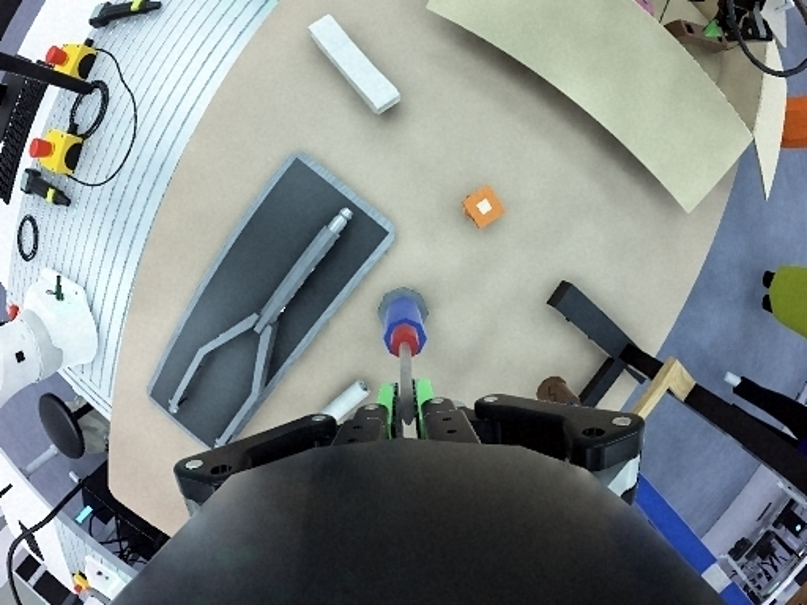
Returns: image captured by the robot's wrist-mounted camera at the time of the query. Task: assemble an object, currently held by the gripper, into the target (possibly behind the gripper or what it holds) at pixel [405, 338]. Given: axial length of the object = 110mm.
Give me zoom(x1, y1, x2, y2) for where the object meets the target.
zoom(330, 280, 490, 440)
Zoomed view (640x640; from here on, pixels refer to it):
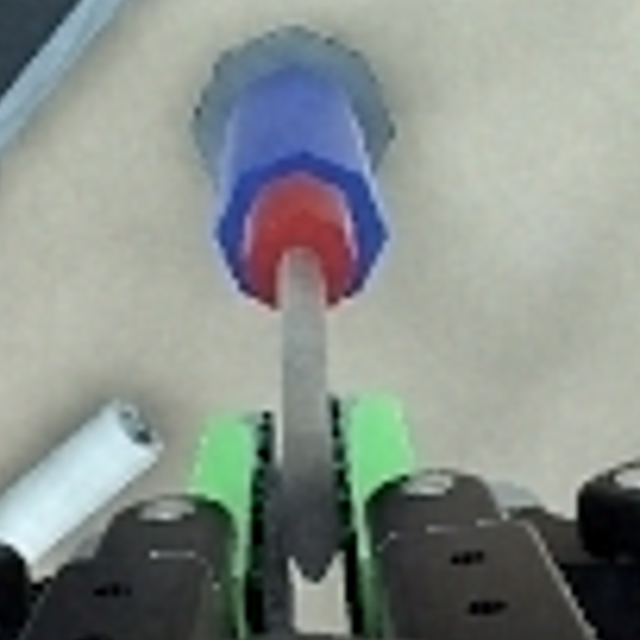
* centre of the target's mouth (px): (301, 235)
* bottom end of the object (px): (298, 222)
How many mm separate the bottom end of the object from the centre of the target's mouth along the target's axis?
Can't tell exactly from this far: roughly 0 to 19 mm. A closer look would settle it.
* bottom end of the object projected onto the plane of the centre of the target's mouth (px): (298, 214)
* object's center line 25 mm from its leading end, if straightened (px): (302, 270)
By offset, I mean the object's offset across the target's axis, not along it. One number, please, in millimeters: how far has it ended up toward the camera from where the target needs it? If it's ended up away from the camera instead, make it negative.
+4.1 mm
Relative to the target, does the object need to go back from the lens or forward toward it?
Back from the lens, 4.1 mm.
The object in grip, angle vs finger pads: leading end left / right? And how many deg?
1° right
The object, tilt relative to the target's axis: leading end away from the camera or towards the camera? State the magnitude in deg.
2° towards
